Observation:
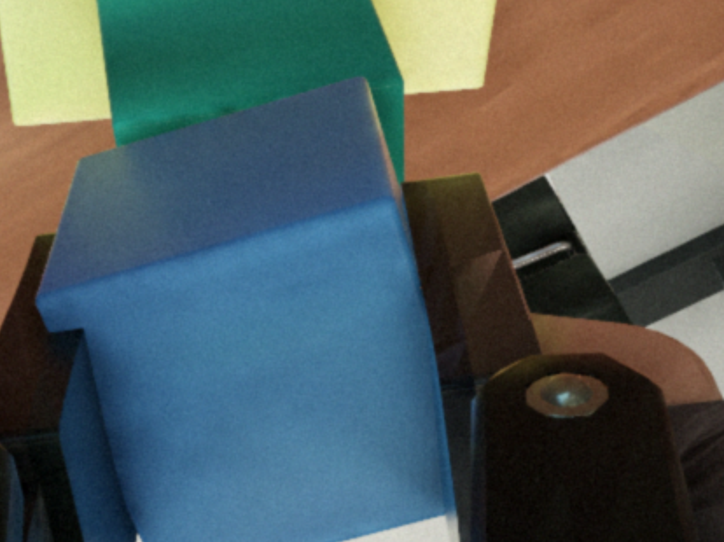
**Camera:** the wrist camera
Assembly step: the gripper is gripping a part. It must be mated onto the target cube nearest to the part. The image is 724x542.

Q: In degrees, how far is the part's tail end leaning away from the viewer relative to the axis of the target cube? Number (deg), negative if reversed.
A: -18.9

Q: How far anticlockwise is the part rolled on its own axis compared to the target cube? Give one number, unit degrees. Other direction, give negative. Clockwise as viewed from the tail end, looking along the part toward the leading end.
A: 11.6

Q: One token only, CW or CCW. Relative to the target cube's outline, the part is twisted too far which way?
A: CCW

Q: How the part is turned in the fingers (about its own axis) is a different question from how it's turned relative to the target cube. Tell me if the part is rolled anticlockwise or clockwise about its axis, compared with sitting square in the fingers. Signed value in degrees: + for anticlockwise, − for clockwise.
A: 9.2

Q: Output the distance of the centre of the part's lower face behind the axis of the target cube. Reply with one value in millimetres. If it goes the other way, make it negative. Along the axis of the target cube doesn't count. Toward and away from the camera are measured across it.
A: -2.3

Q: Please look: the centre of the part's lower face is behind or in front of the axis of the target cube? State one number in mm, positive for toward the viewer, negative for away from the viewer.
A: 2.3

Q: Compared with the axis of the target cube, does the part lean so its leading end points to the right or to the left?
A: Right
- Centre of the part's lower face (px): [266, 249]
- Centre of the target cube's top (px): [271, 209]
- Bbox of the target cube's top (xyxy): [110, 77, 408, 325]
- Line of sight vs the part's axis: 26.2°
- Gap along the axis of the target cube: 8.1 mm
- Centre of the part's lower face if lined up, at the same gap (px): [284, 262]
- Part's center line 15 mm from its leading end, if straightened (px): [293, 361]
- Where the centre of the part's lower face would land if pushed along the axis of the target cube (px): [254, 196]
